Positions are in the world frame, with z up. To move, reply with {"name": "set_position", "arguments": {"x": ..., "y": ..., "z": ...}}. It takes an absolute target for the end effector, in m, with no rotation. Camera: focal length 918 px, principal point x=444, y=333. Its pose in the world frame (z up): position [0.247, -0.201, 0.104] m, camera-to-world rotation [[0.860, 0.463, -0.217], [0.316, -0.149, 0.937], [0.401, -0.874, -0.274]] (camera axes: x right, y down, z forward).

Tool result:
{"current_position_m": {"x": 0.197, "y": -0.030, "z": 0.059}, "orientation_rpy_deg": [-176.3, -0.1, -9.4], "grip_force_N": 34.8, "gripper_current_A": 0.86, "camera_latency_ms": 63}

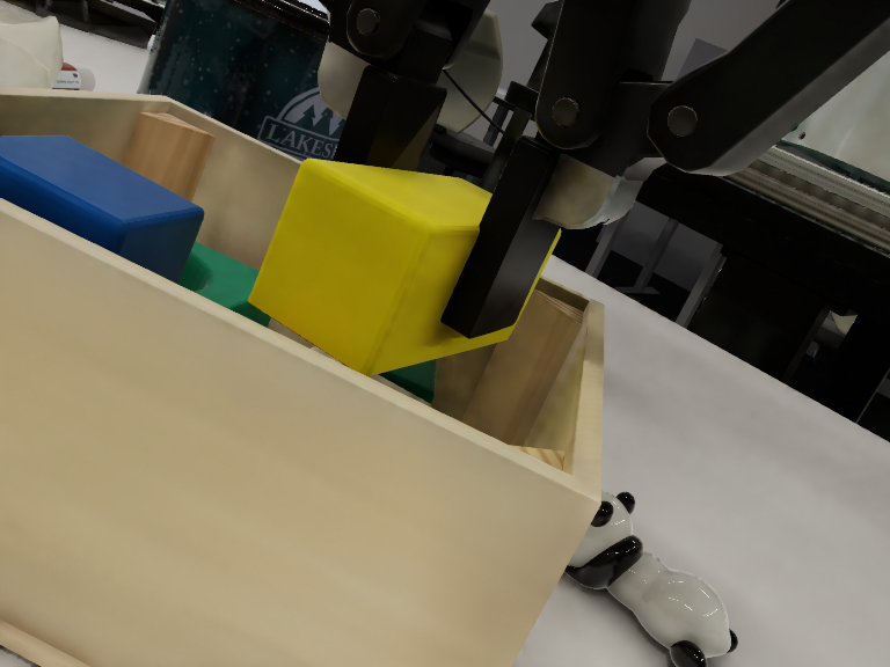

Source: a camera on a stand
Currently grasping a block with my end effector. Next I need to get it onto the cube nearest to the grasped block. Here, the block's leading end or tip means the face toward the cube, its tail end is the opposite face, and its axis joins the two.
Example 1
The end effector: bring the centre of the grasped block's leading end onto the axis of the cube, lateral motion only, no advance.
{"name": "set_position", "arguments": {"x": 0.194, "y": -0.028, "z": 0.059}}
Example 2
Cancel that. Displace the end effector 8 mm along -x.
{"name": "set_position", "arguments": {"x": 0.189, "y": -0.030, "z": 0.059}}
